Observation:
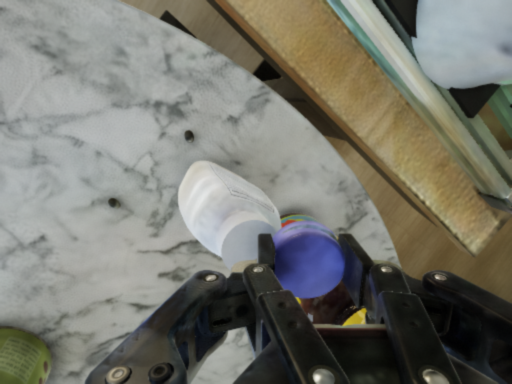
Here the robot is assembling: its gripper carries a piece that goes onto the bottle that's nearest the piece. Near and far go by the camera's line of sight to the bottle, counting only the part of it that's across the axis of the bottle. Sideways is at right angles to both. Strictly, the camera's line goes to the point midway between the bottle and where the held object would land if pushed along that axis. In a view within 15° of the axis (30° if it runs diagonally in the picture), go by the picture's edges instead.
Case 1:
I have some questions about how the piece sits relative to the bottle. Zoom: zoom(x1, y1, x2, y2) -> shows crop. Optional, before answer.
zoom(180, 110, 430, 360)
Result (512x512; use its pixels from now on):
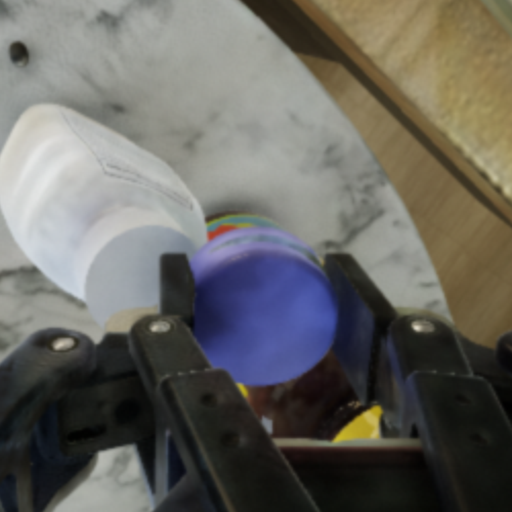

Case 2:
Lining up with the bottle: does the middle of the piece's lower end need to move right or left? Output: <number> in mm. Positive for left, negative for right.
22.0

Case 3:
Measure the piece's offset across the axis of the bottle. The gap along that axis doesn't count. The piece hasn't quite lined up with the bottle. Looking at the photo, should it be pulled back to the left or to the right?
It should be pulled back to the left.

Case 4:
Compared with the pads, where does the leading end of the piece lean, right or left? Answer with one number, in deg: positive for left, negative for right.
0

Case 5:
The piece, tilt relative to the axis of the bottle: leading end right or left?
right

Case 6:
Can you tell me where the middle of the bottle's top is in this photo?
(146, 284)

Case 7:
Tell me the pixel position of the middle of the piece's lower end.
(253, 291)

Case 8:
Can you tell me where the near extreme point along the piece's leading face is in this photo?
(215, 236)

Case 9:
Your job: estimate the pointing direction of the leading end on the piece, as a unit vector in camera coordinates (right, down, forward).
[-0.01, -0.38, 0.93]

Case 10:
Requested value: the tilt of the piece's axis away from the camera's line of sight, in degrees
35

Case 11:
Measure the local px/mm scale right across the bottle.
3.6

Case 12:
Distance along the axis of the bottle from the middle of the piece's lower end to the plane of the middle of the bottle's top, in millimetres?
14.3 mm

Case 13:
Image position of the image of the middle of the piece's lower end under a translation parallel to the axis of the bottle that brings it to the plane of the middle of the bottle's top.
(232, 269)
